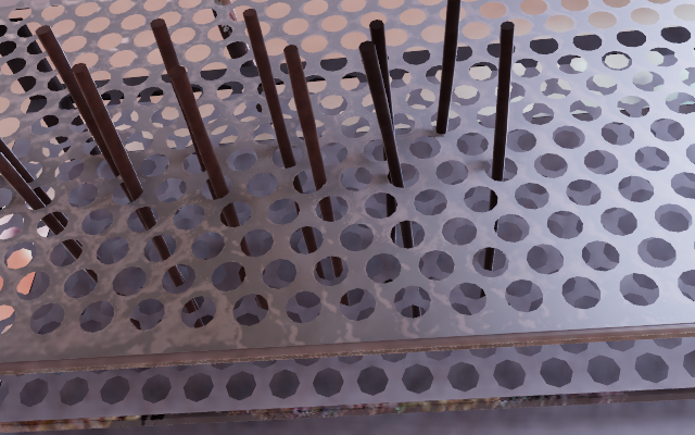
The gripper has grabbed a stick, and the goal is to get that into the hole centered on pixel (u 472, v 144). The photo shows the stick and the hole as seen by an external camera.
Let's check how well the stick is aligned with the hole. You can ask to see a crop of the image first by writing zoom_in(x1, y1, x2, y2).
zoom_in(360, 30, 520, 190)
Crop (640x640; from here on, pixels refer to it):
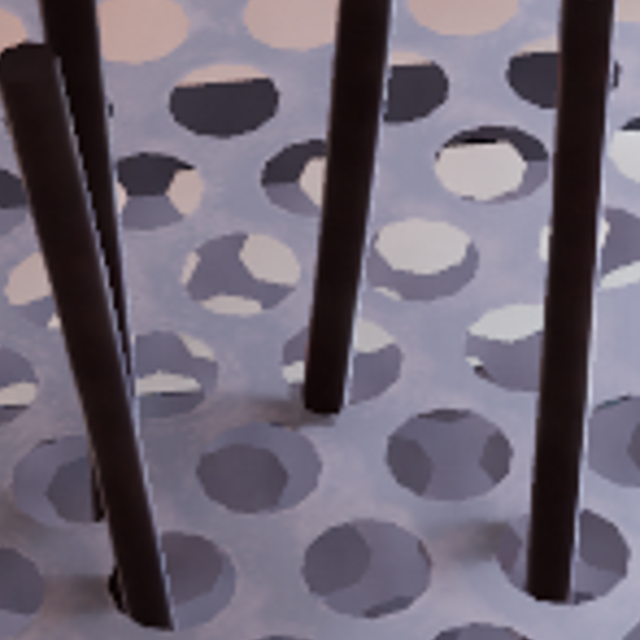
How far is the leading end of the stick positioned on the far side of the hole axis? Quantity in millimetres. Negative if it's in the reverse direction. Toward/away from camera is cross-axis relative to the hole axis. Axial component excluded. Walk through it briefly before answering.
Leading end at (324, 399), hole at (448, 454)
Gap along the axis ≈ 0.8 mm
Pushed straight in, it lands at (324, 408)
Its miss has a component of 45.9 px to the far side
Scale that way ≈ 11.39 px/mm
Offset = 45.9 / 11.39 = 4.0 mm
Answer: 4.0
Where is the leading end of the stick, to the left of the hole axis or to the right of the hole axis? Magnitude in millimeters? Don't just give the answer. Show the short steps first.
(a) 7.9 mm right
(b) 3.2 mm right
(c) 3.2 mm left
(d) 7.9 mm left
Leading end at (324, 399), hole at (448, 454)
Gap along the axis ≈ 0.8 mm
Pushed straight in, it lands at (324, 408)
Its miss has a component of 124.9 px left
Scale that way ≈ 15.77 px/mm
Offset = 124.9 / 15.77 = 7.9 mm
Answer: d
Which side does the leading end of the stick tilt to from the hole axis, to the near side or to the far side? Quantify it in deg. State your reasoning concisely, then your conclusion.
Leading end at (324, 399)
20 mm back along its center line: (334, 173)
If it were straight, that would be at (324, 161)
The difference has a component of 11.1 px to the near side
At about 11.49 px/mm, that's 11.1 / 11.49 = 1.0 mm
Its tail end leans asin(1.0 / 20) = 3° that way, so its leading end points to the far side
Answer: 3 deg to the far side
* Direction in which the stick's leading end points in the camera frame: [0.08, 0.56, 0.82]
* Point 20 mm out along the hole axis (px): (460, 217)
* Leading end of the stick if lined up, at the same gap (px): (449, 446)
